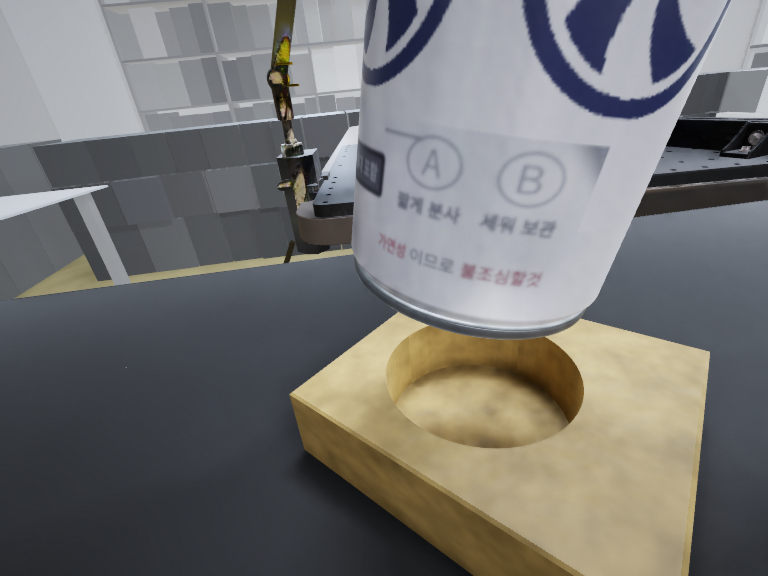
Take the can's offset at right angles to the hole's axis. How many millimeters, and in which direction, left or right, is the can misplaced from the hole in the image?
4 mm, left

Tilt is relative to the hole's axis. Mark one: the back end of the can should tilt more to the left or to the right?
left

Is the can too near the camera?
Yes
